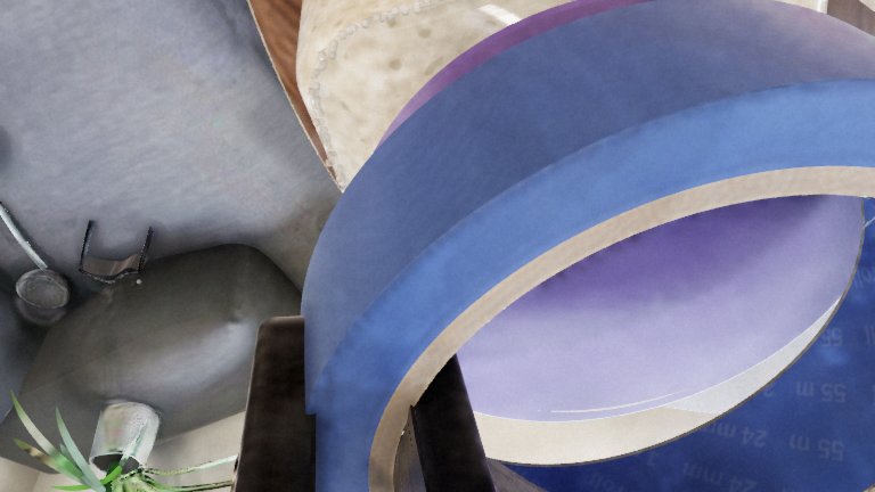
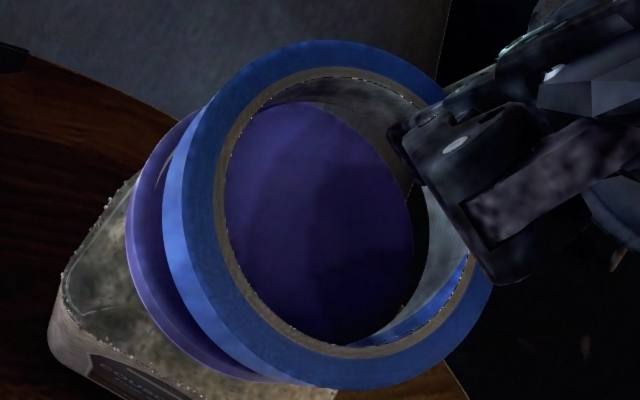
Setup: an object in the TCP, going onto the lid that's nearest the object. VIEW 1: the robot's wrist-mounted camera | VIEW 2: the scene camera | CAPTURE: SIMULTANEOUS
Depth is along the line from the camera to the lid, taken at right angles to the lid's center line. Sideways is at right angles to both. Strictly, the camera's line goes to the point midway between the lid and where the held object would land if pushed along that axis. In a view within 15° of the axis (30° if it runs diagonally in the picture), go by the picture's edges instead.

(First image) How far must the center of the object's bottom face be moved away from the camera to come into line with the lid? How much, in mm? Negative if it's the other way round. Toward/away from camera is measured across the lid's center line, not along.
8.2
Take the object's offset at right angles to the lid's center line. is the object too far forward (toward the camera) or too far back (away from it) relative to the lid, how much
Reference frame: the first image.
too far forward, 8.2 mm
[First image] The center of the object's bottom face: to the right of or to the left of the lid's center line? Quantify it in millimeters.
left, 1.4 mm
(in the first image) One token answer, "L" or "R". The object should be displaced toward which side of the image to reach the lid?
R
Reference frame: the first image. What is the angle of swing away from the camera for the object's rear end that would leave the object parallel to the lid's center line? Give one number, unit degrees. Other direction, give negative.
5
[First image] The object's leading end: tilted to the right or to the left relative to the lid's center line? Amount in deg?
left, 6°
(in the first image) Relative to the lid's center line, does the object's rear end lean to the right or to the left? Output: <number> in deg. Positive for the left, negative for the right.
-6
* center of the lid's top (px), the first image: (619, 288)
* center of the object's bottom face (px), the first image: (621, 318)
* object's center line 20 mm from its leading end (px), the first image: (678, 422)
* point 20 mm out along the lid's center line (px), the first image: (655, 384)
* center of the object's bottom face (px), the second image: (322, 221)
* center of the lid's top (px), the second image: (284, 226)
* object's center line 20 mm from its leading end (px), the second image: (350, 210)
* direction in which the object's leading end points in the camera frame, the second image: [-0.40, 0.18, 0.90]
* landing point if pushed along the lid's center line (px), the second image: (308, 232)
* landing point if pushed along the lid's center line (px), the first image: (600, 262)
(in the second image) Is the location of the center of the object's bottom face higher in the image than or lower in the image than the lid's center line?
lower
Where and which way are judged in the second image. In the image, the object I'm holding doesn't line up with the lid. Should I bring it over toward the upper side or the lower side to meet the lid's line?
upper
